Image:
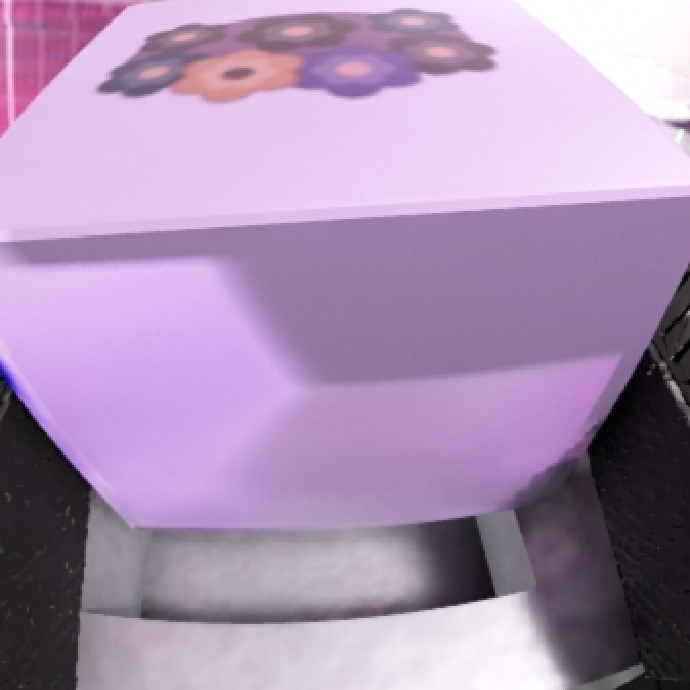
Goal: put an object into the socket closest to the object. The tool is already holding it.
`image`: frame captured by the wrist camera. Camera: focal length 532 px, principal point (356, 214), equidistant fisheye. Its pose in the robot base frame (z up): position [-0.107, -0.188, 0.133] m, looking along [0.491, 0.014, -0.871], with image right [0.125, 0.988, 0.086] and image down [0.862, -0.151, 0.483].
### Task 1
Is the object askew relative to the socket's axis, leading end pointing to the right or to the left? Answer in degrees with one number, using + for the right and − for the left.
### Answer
0
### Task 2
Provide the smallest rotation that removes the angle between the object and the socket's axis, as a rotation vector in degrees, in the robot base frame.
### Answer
[-1, -9, 1]
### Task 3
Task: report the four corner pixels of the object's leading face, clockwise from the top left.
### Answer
(182, 264), (467, 244), (552, 502), (133, 531)
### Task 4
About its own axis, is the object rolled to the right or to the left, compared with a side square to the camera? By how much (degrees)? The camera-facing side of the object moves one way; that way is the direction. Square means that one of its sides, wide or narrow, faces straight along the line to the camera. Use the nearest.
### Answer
Left, 2 degrees
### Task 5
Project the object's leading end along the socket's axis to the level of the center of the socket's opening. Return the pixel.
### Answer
(334, 396)
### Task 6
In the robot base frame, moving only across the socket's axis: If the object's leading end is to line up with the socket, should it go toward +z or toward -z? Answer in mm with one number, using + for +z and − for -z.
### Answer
10.9
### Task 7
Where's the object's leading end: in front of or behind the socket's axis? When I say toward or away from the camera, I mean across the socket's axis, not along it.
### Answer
Behind
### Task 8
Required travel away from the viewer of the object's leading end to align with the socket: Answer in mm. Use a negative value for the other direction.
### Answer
-9.9
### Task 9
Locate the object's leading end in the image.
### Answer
(331, 369)
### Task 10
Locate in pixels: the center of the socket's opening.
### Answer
(289, 444)
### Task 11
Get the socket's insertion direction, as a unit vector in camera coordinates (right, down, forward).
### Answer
[0.06, 0.87, 0.49]
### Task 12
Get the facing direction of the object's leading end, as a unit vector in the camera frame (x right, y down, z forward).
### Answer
[0.02, 0.79, 0.61]
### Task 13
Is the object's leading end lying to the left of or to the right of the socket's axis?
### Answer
Right
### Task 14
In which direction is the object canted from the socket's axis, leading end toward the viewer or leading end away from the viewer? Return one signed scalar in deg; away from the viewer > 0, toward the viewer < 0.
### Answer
9
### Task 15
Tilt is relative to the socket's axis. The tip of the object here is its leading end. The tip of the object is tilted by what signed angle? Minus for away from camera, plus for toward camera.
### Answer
-9°
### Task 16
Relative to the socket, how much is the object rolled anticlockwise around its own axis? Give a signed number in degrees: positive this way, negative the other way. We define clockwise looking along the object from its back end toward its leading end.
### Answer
-1
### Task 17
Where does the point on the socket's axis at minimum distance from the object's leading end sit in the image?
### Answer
(283, 417)
